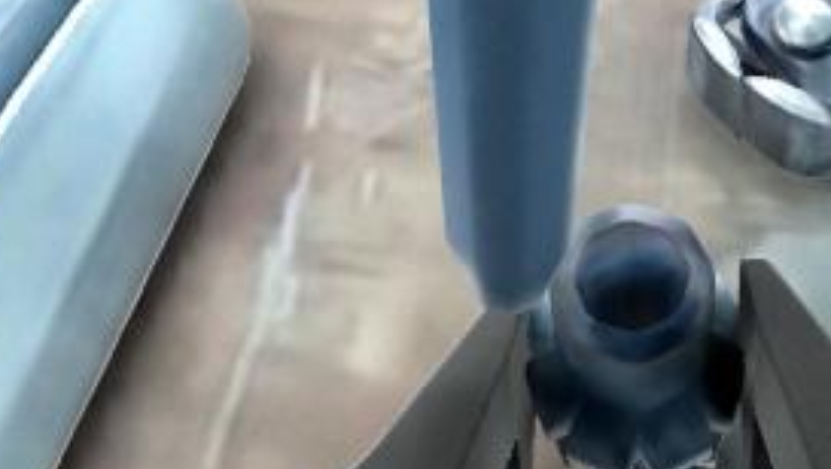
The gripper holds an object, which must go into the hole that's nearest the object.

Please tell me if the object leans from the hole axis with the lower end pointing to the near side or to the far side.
near side
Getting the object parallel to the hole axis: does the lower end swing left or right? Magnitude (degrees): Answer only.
right, 6°
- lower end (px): (509, 277)
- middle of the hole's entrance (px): (631, 274)
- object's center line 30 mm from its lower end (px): (512, 49)
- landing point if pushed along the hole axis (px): (515, 301)
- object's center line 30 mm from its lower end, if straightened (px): (462, 69)
